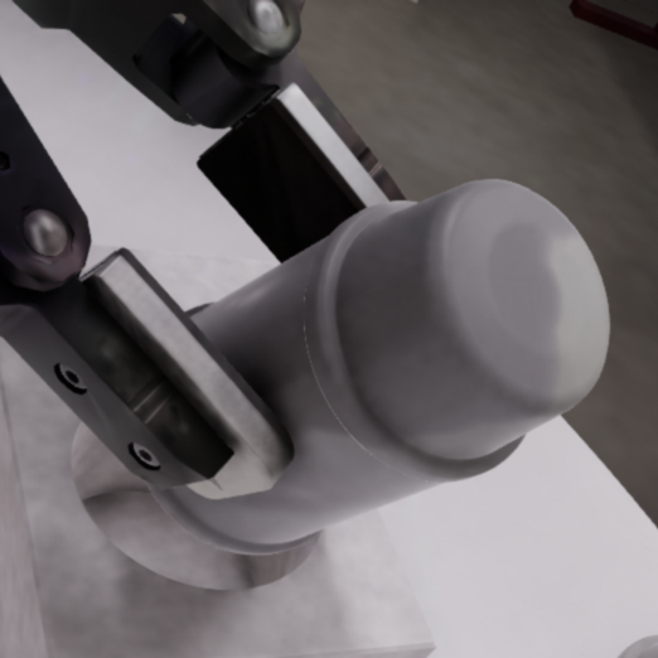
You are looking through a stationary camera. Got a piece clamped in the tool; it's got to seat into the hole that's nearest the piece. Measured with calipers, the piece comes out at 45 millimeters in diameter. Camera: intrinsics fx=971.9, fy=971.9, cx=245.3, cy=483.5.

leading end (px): (243, 429)
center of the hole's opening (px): (202, 477)
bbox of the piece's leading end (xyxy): [124, 308, 349, 556]
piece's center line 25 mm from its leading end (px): (321, 389)
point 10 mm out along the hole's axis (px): (219, 443)
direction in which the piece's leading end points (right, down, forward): [-0.48, 0.19, 0.86]
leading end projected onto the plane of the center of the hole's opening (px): (211, 489)

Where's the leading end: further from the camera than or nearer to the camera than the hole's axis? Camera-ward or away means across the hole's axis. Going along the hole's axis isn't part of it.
nearer

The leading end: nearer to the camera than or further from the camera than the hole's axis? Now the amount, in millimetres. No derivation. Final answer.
1.6 mm nearer

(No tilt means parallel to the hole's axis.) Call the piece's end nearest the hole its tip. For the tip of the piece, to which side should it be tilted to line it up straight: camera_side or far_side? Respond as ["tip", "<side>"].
["tip", "camera_side"]

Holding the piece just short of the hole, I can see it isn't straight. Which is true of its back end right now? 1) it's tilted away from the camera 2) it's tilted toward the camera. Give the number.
2

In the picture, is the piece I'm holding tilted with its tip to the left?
Yes

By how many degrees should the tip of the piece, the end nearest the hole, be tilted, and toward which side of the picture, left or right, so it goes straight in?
17.9° to the right

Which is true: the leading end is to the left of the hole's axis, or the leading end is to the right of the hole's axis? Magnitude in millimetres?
2.7 mm right
